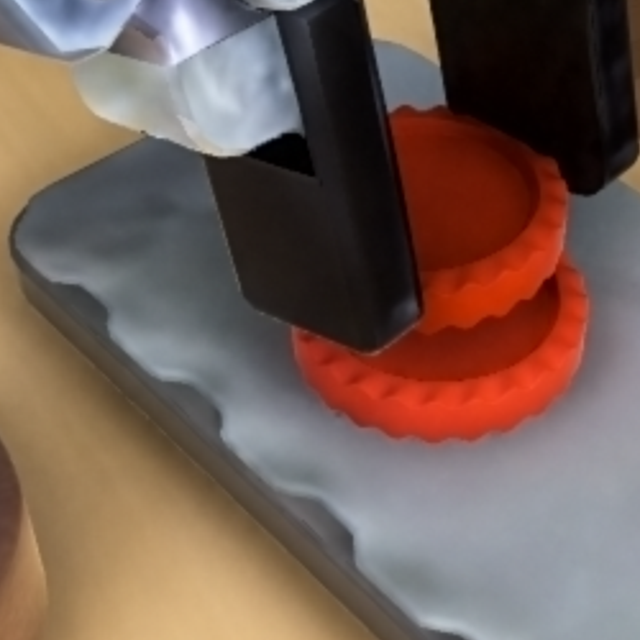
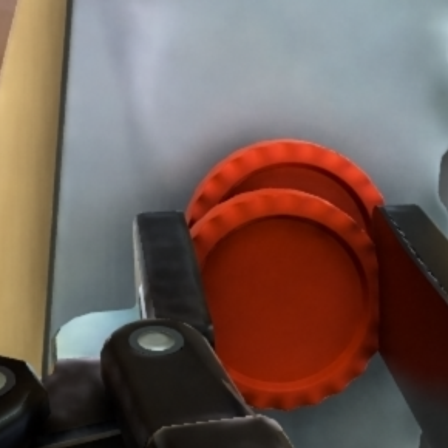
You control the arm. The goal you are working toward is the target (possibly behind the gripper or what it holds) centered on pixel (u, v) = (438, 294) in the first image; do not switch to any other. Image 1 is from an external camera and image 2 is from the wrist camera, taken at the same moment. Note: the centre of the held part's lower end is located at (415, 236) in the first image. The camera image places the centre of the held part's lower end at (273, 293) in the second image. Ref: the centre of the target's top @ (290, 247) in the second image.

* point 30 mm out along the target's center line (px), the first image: (449, 57)
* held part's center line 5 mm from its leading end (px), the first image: (416, 200)
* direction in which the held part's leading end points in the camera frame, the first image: [0.08, 0.65, 0.75]
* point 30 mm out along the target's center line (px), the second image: (337, 289)
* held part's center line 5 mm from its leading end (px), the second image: (279, 301)
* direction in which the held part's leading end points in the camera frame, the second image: [-0.02, -0.06, 1.00]
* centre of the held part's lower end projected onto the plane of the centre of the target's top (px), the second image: (270, 289)
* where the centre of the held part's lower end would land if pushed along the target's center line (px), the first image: (415, 253)
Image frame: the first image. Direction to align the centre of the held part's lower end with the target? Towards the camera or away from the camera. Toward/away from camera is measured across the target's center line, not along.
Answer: towards
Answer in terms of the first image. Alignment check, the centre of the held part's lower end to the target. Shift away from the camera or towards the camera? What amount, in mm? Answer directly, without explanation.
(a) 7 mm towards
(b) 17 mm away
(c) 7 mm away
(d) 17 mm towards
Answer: a
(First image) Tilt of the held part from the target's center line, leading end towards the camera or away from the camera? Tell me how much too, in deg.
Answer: 1° towards
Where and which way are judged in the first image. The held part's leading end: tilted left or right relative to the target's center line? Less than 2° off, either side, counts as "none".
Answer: none
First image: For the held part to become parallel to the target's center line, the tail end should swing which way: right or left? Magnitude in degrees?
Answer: 1° right
